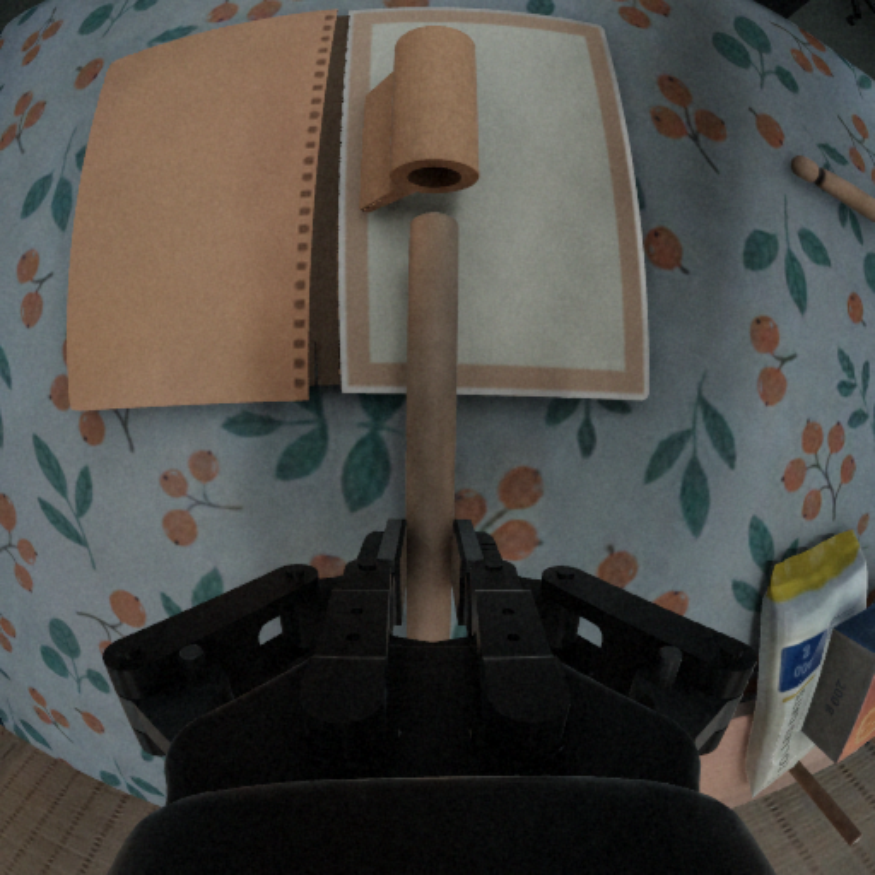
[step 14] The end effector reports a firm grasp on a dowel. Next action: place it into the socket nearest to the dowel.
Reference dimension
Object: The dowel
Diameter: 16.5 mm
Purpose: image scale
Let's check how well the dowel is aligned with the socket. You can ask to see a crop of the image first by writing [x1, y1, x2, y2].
[270, 160, 620, 510]
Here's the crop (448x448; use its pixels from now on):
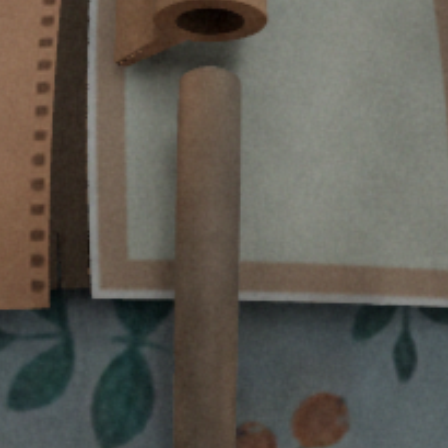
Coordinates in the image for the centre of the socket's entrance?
(210, 21)
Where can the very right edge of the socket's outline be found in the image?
(244, 22)
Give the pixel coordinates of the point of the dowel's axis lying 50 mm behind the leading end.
(207, 256)
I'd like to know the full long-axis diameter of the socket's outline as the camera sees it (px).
69 px
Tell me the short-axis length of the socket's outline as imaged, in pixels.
26 px
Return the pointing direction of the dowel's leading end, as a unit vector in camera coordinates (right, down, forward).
[0.02, -0.99, -0.14]
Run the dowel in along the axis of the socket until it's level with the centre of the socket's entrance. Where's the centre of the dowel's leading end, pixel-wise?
(210, 18)
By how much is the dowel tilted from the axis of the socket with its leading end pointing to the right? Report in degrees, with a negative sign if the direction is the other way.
+1
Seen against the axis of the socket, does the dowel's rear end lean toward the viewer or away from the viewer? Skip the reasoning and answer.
toward
